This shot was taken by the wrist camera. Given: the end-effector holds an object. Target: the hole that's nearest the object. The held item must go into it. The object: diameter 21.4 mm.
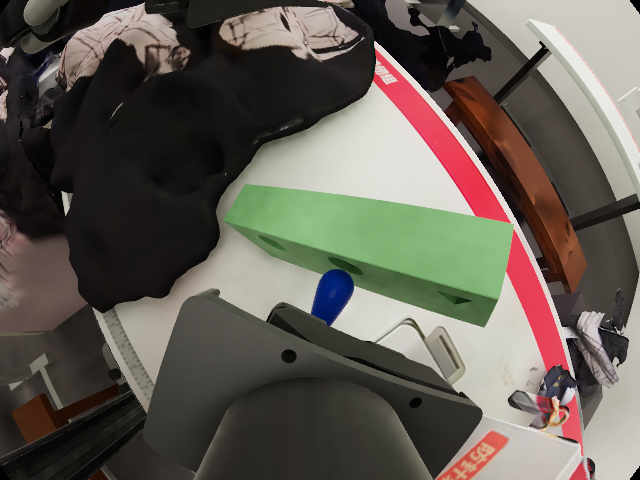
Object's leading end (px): (343, 270)
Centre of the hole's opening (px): (345, 266)
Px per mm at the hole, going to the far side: 0.4
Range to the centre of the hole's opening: 16.4 cm
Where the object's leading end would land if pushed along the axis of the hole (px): (346, 265)
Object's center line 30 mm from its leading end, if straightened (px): (322, 316)
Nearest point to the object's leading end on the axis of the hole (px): (343, 271)
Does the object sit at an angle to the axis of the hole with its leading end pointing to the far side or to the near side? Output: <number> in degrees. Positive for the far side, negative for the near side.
-14.6
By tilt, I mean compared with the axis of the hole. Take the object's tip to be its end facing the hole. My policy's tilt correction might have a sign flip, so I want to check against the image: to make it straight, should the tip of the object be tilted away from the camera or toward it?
The tip should be tilted away from the camera.
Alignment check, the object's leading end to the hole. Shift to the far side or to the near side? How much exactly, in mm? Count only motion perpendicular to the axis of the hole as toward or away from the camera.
Unclear from this view: somewhere between 2.0 mm to the near side and 10.0 mm to the far side. A closer look or another angle would help.
